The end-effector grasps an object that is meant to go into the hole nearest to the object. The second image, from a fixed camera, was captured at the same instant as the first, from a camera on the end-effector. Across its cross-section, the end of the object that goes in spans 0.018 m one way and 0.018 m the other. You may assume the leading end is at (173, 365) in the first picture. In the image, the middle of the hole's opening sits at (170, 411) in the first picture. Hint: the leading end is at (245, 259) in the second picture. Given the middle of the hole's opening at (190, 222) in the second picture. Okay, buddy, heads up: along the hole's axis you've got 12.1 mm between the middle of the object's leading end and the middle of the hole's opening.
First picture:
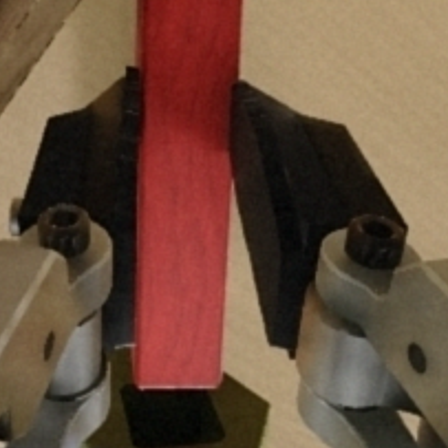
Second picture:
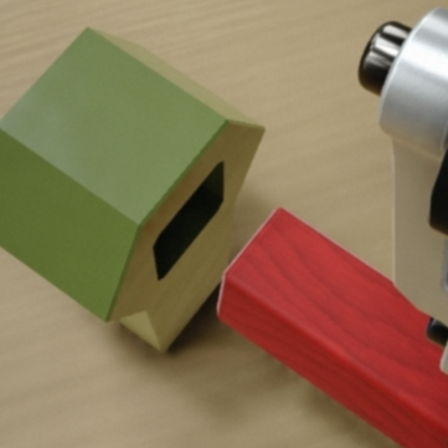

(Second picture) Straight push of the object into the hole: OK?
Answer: Not yet. Twist the object 6 degrees anticlockwise, as seen from its rear end. Then push it straight in.
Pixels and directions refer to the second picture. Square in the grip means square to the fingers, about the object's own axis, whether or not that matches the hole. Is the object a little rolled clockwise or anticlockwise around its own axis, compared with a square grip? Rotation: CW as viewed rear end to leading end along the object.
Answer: Anticlockwise
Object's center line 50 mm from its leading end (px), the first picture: (181, 145)
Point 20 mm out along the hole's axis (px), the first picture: (174, 332)
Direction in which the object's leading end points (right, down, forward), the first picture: [-0.01, 0.97, 0.25]
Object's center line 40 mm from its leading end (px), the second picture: (436, 390)
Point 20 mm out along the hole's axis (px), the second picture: (281, 285)
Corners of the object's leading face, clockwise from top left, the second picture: (280, 199), (267, 246), (211, 317), (219, 275)
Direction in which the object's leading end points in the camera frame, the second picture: [-0.82, -0.55, 0.17]
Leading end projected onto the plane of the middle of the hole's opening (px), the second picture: (190, 222)
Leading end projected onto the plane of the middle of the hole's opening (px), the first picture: (170, 412)
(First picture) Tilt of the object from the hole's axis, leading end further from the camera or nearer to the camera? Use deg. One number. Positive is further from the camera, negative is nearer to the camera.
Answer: -1
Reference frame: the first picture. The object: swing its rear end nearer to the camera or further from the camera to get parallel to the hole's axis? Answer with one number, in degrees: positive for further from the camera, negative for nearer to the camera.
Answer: -1
